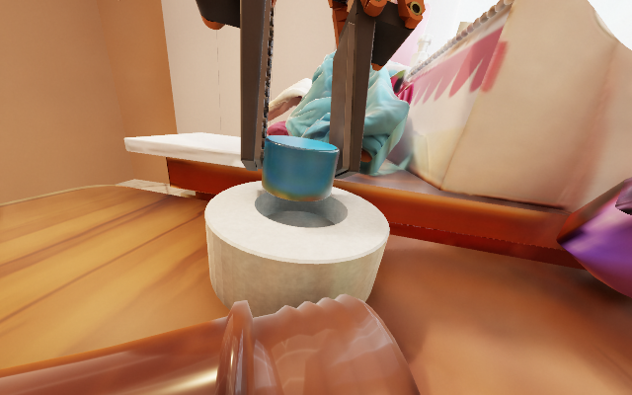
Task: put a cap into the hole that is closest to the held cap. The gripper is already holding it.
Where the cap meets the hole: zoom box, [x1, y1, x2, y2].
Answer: [210, 110, 400, 300]
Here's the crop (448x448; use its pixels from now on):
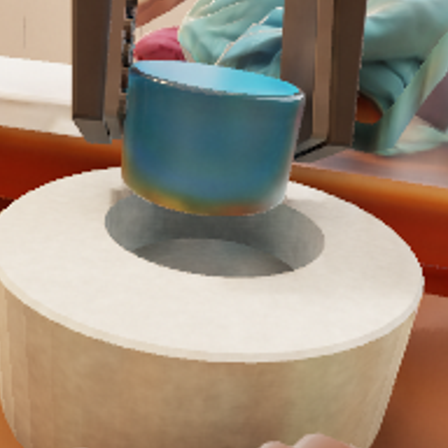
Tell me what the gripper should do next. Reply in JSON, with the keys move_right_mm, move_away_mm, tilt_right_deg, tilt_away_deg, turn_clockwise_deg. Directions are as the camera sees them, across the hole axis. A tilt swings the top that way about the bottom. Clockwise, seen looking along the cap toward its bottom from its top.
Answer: {"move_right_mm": 3.2, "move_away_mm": -12.5, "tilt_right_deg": -1, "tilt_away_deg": 3, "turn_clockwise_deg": 0}
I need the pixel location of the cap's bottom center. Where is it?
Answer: [205, 181]
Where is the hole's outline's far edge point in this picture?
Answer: [219, 187]
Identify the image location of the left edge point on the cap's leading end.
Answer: [122, 170]
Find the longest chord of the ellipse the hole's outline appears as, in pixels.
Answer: 223
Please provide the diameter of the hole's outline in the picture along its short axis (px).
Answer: 88
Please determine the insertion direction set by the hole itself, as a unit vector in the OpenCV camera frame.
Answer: [-0.13, 0.93, 0.35]
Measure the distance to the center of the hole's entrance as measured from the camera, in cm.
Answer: 7.7 cm
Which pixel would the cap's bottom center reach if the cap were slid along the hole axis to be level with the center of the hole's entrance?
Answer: [203, 196]
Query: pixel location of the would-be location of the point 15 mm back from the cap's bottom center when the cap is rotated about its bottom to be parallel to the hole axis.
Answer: [212, 105]
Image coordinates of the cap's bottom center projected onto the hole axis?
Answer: [219, 205]
